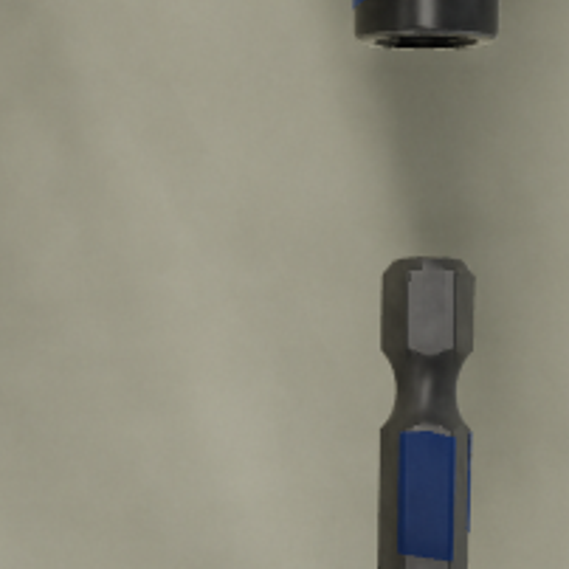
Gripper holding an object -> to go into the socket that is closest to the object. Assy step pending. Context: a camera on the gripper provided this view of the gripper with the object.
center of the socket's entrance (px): [426, 42]
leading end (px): [428, 260]
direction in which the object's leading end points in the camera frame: [0.01, -0.99, -0.16]
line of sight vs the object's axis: 84 deg
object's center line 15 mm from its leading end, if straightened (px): [425, 456]
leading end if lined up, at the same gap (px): [422, 261]

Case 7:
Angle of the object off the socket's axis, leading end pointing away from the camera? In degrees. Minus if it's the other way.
9

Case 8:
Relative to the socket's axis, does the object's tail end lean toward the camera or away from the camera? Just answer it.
toward

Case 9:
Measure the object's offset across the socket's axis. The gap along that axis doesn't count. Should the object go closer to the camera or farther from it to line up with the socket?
Closer

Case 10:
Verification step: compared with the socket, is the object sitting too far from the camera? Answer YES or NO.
YES

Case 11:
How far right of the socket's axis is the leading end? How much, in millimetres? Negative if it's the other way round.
0
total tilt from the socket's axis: 9 deg
